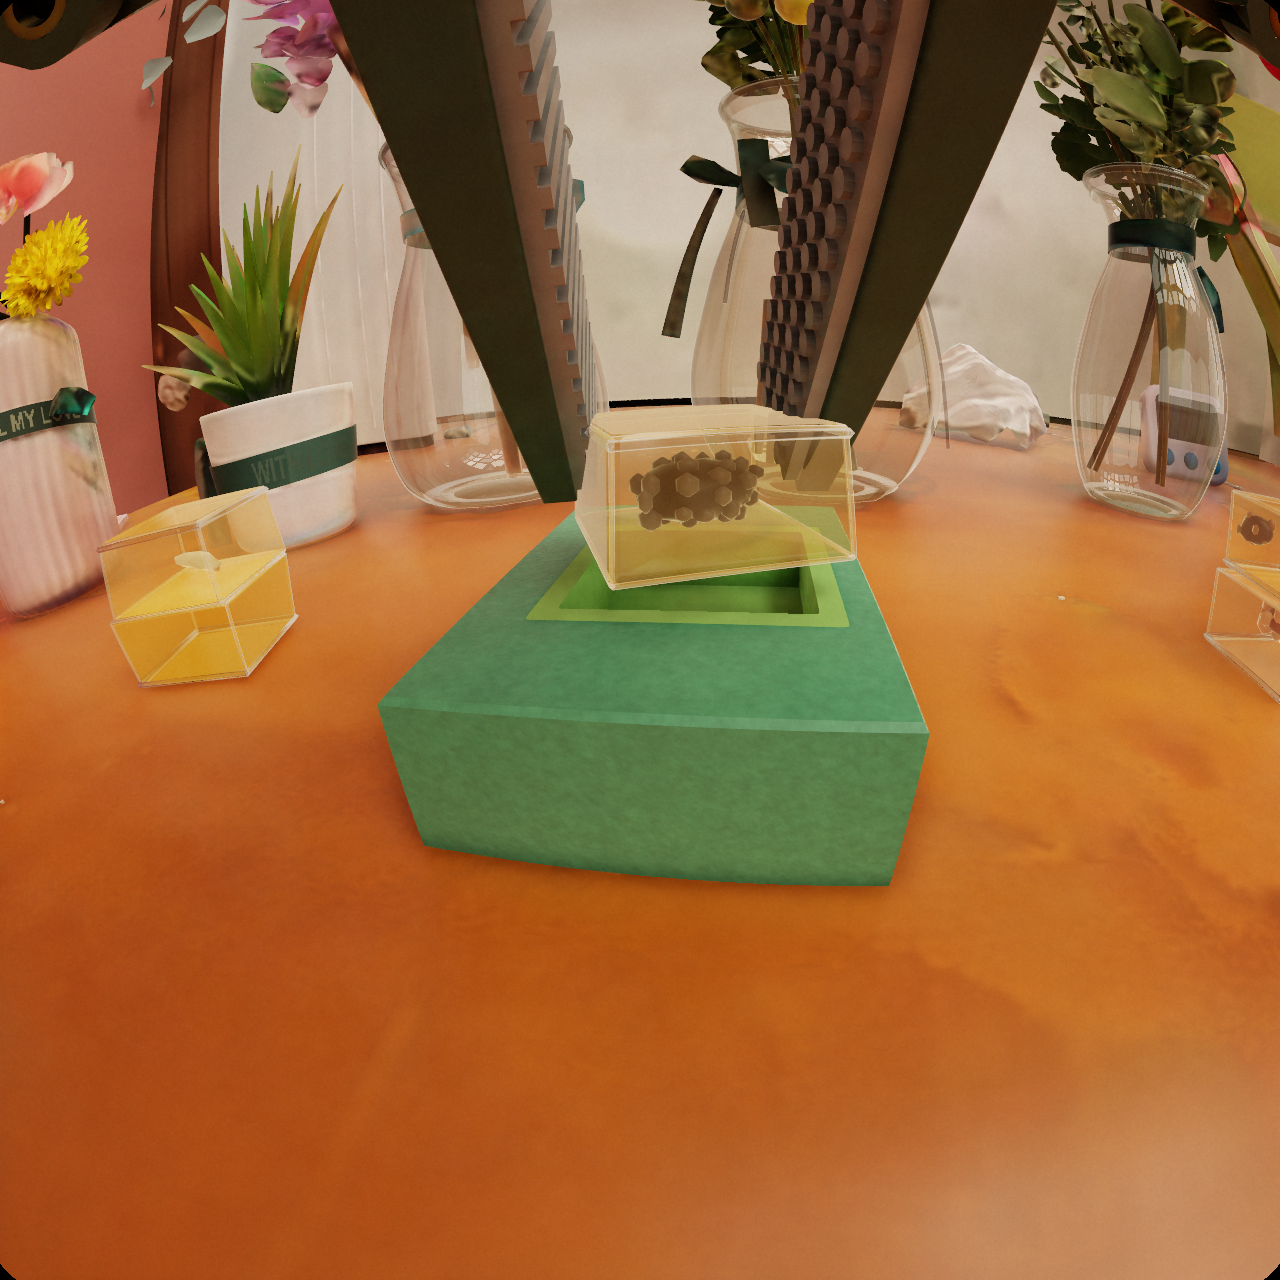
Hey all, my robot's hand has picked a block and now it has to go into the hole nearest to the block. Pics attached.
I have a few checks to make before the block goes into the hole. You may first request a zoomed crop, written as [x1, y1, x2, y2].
[400, 220, 920, 740]
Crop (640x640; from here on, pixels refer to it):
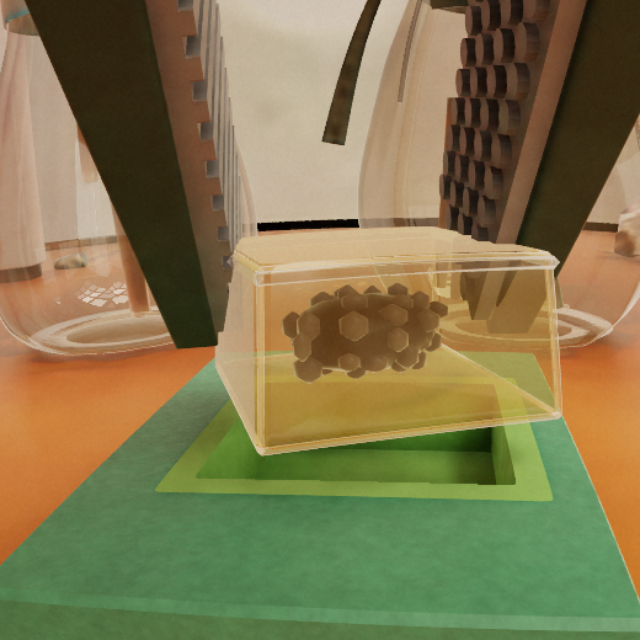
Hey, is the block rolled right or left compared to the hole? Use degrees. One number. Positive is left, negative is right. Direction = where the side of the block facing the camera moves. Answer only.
-22.6
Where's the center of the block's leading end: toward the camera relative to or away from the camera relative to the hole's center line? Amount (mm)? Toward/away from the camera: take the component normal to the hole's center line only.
toward, 2 mm
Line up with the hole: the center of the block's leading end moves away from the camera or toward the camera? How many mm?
away, 2 mm
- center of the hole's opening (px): [367, 422]
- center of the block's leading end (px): [368, 388]
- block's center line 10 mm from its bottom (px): [365, 296]
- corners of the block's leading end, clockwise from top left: [214, 368], [438, 344], [564, 419], [257, 458]
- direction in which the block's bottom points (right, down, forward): [0.06, 0.90, 0.44]
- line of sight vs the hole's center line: 70.8°
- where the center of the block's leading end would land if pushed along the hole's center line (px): [369, 427]
